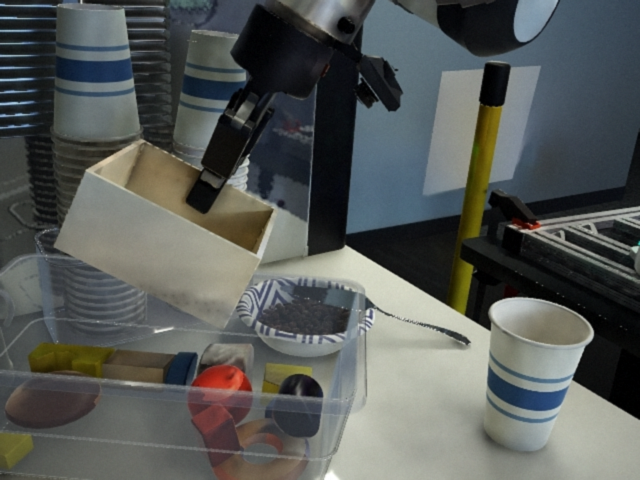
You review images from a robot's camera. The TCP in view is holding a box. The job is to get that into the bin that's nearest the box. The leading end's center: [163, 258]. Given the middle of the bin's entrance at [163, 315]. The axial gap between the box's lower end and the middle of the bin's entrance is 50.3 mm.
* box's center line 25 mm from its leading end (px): [175, 231]
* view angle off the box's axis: 66 deg
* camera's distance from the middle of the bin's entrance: 57.6 cm
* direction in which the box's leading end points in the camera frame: [-0.47, 0.84, 0.28]
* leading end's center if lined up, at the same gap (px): [162, 259]
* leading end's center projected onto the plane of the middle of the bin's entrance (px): [164, 314]
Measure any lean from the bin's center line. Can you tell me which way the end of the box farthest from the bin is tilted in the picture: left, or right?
Right
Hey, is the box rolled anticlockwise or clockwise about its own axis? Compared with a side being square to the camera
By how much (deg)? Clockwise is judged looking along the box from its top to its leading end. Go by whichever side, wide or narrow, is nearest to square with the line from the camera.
5 deg clockwise
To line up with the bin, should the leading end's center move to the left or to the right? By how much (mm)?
1 mm left
